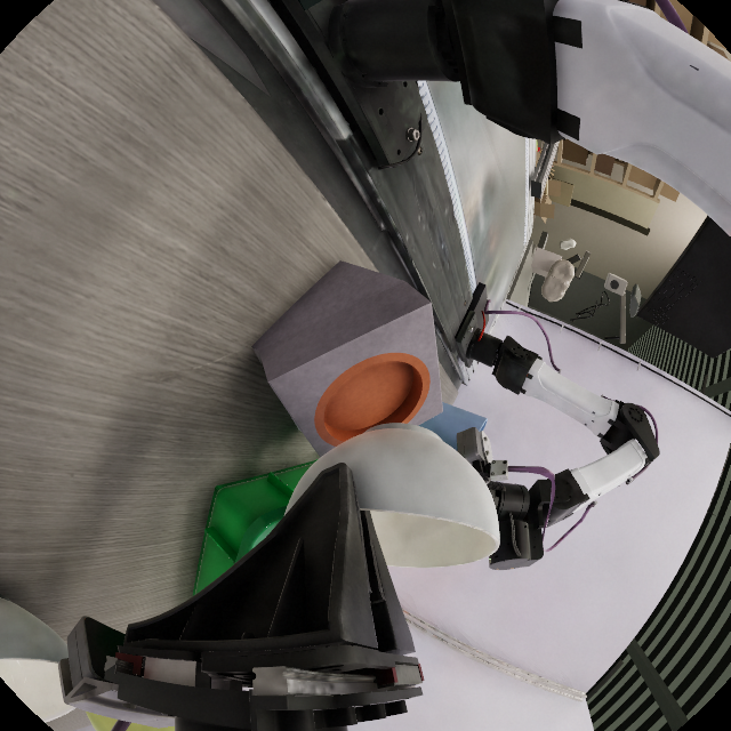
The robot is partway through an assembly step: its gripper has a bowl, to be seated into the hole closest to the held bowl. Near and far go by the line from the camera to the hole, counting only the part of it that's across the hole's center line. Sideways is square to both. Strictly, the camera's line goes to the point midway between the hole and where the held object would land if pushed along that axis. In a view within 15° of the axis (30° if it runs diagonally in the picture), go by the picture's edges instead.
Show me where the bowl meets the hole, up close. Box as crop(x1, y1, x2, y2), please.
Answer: crop(270, 270, 560, 560)
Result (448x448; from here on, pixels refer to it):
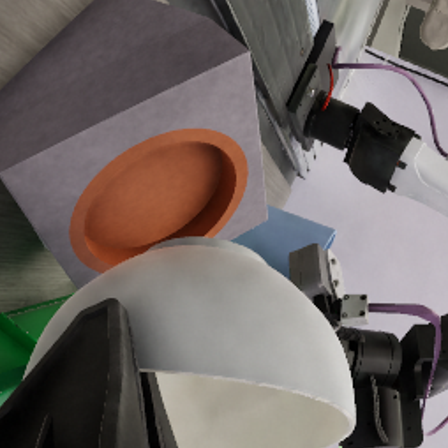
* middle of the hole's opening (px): [163, 210]
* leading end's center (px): [204, 273]
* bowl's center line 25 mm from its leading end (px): [197, 327]
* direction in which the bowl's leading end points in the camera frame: [0.17, -0.70, 0.70]
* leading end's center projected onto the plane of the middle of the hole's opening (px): [163, 210]
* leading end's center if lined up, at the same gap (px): [204, 273]
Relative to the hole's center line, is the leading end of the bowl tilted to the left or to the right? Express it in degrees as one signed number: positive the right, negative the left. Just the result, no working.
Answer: +32.8
